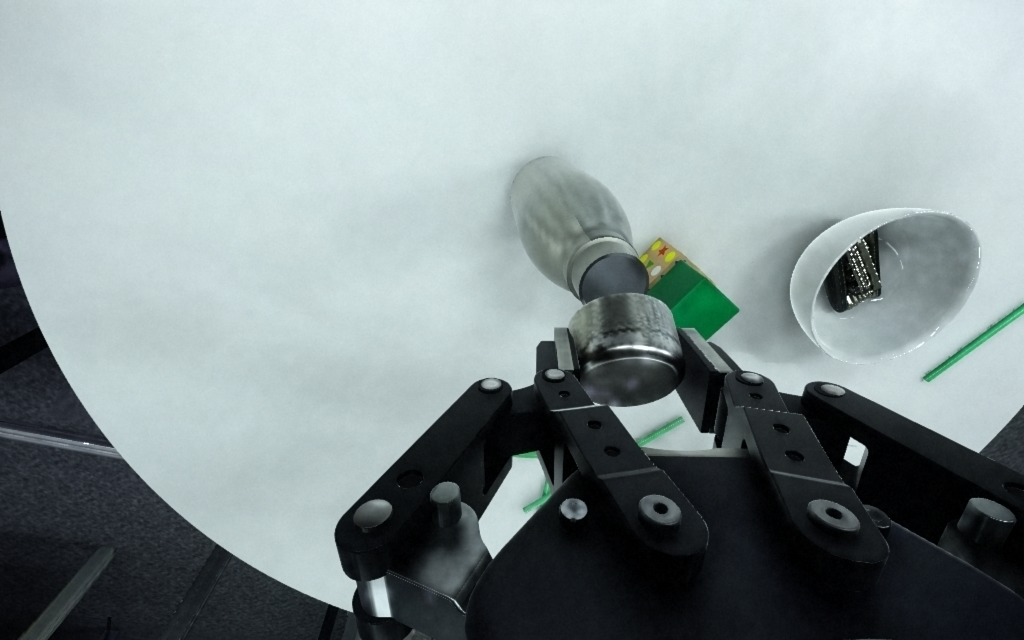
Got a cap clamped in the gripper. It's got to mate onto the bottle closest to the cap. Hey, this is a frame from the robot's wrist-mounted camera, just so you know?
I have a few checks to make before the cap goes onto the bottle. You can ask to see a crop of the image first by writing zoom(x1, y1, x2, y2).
zoom(510, 210, 710, 410)
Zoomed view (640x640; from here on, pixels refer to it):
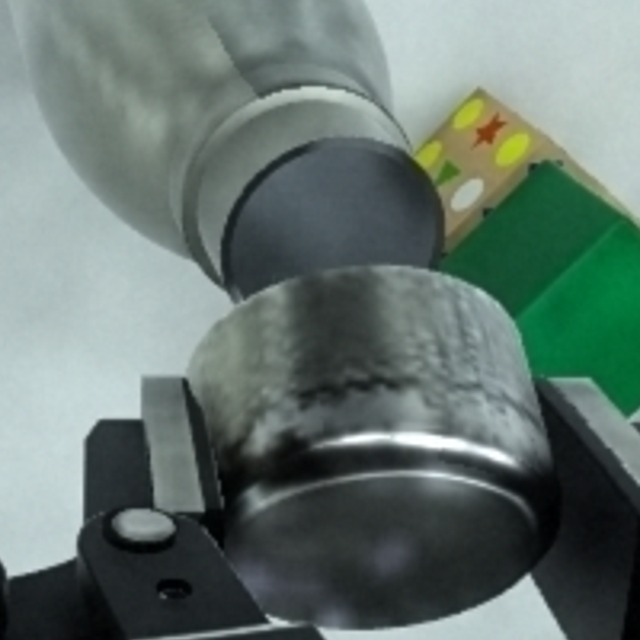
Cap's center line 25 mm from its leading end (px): [377, 546]
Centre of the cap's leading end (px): [348, 367]
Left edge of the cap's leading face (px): [185, 360]
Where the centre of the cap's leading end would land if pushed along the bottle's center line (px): [284, 267]
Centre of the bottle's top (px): [333, 246]
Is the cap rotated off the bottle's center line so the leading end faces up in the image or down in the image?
Up
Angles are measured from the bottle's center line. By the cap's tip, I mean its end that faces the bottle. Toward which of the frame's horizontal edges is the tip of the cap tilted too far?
Toward the top edge
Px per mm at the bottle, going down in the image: 6.7
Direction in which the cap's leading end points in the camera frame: [0.03, -0.77, 0.64]
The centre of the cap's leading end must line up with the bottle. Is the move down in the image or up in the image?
Up
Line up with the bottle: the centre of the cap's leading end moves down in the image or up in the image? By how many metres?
Up, 0.003 m
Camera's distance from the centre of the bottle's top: 19.6 cm
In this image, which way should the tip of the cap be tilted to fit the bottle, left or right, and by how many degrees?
Left, 5 degrees
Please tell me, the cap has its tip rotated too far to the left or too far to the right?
Too far to the right.
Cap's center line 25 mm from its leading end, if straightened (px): [417, 475]
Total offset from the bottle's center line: 0.007 m
